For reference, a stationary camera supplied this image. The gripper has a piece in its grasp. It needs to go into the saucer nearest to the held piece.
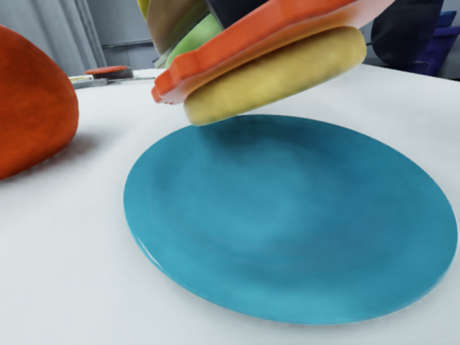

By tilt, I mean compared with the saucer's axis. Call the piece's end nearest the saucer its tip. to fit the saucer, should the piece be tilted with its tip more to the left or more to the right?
left

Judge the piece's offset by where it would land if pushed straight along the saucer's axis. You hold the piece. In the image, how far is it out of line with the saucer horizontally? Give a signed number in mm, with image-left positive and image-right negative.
-2.7 mm

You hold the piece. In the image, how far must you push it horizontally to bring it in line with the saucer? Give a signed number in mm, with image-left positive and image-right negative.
+2.7 mm

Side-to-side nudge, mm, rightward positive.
-2.7 mm

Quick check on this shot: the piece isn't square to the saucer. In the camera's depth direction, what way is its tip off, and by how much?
Toward the camera, 14°

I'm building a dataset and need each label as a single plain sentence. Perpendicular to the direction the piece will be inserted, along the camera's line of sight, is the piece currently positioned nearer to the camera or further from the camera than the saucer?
It is positioned further from the camera.
